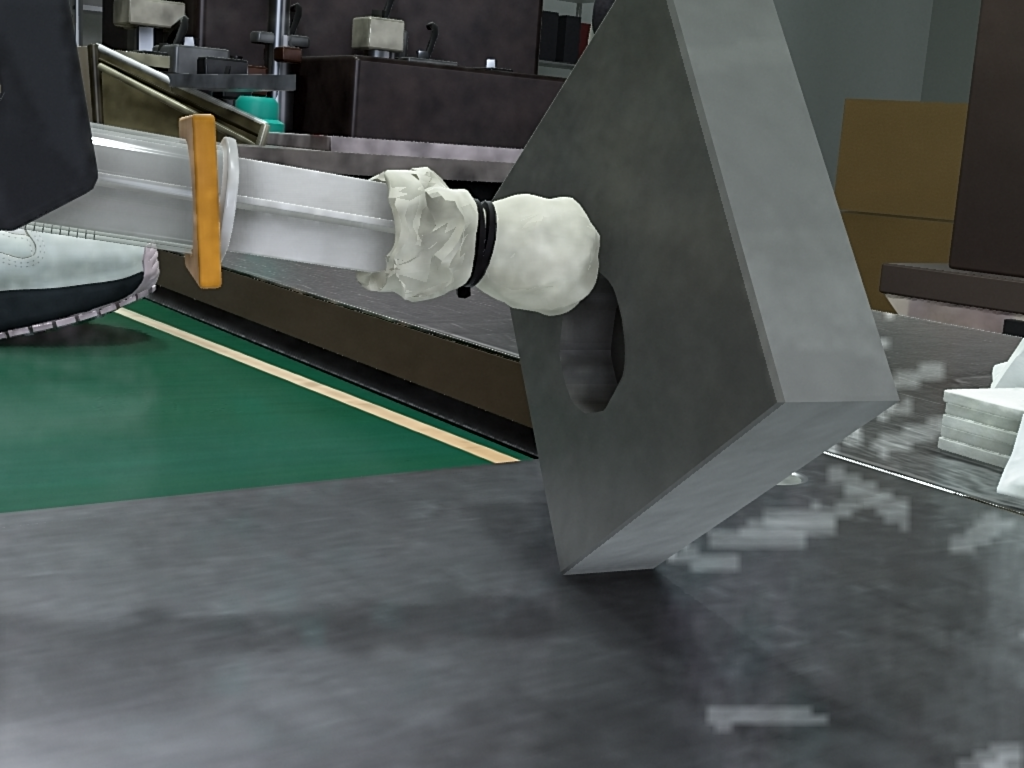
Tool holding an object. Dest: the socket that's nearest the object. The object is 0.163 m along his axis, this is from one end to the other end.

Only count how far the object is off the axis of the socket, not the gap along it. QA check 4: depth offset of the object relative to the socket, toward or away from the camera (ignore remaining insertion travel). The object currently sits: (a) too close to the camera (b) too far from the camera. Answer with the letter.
a
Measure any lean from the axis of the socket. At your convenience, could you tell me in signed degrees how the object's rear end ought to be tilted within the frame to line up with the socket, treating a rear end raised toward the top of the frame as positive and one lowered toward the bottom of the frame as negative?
-7°
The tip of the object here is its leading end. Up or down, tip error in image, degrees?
Down 7°
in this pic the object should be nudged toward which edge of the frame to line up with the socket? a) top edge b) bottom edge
b
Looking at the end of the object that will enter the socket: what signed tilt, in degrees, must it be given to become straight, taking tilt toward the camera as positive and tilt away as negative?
-3°
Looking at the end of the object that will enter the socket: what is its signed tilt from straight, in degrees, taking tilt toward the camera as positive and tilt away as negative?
3°
